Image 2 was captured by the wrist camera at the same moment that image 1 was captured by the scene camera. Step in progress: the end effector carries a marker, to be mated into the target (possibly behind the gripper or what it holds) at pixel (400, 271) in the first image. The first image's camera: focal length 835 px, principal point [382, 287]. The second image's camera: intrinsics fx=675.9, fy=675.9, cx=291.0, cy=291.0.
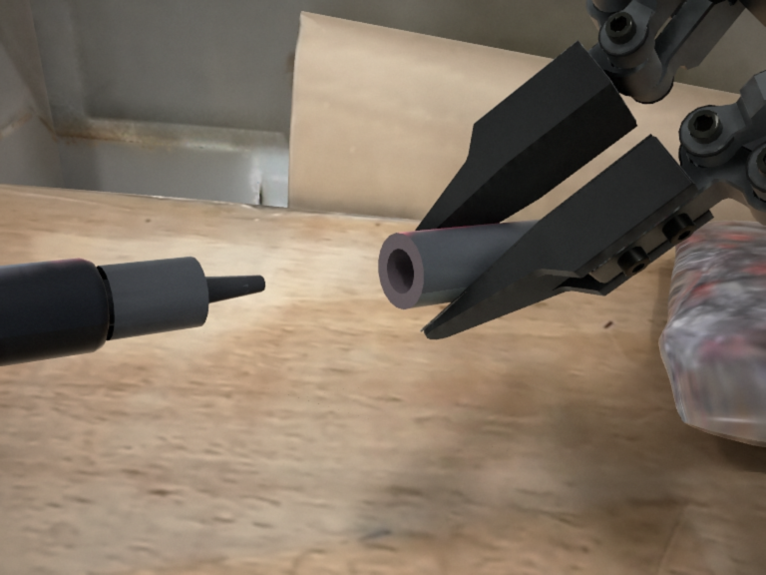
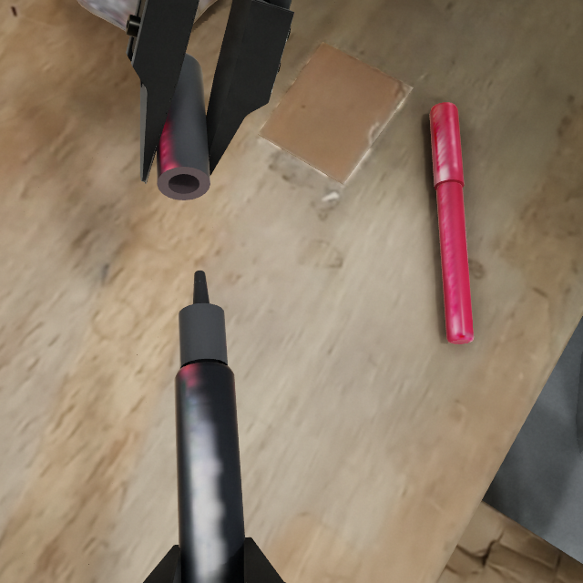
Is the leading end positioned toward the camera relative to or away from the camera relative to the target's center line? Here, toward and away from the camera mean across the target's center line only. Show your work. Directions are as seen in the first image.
The first image: leading end at [262, 283], target at [400, 271]
The second image: leading end at [199, 272], target at [183, 184]
Let g be the gap along the axis, d the offset away from the first image's camera, and s the offset downward in the first image
s ≈ -0.9 mm
In the first image it looks 23.8 mm out along the axis: 0.81 g + 0.58 d = 23.8
In the second image it looks 3.1 mm across the axis (right is positive): -0.8 d + 0.6 s = 3.1
Solving: g = 32.6 mm, d = -4.6 mm
=> Toward
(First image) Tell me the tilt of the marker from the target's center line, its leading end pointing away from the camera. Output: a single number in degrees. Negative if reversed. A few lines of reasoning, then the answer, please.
Leading end at [262, 283]
30 mm back along its center line: [85, 305]
If it were straight, that would be at [85, 304]
The difference has a component of 0.6 px away from the camera
At about 1.79 px/mm, that's 0.6 / 1.79 = 0.3 mm
Its back end leans asin(0.3 / 30) = 1° that way, so its leading end points toward the camera
=> -1
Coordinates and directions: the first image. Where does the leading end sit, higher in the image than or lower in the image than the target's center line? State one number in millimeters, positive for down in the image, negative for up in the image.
-0.9
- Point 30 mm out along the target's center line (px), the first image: [265, 288]
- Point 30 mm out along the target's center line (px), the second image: [187, 271]
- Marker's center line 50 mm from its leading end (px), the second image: [208, 460]
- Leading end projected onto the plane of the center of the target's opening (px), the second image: [194, 176]
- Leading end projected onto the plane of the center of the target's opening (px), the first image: [413, 264]
